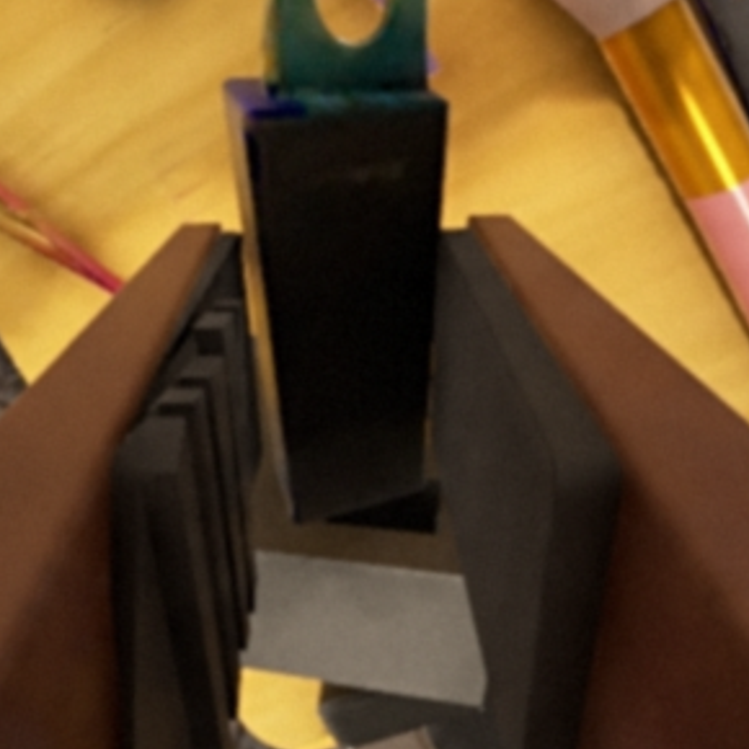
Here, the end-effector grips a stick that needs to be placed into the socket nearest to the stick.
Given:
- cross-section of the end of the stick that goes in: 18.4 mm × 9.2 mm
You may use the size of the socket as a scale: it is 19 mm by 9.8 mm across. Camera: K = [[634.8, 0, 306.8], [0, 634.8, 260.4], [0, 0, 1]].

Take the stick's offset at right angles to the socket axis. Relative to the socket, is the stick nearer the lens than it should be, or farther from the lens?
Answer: Nearer

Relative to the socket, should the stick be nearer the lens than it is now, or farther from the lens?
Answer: Farther

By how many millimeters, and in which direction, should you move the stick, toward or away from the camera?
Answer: 6.3 mm away from the camera

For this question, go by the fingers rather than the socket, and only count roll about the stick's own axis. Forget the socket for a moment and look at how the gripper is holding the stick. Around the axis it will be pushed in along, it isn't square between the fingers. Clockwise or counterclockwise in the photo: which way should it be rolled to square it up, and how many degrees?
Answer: clockwise, 18 degrees

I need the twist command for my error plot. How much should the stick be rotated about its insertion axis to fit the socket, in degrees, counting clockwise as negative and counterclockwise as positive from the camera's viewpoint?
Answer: -26°

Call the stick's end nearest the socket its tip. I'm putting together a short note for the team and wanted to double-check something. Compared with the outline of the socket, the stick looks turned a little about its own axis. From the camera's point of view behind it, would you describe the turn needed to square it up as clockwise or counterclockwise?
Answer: Clockwise

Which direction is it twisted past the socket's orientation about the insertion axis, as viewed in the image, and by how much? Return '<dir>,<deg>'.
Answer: counterclockwise,26

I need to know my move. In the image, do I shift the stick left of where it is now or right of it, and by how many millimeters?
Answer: Right of it, 3.9 mm
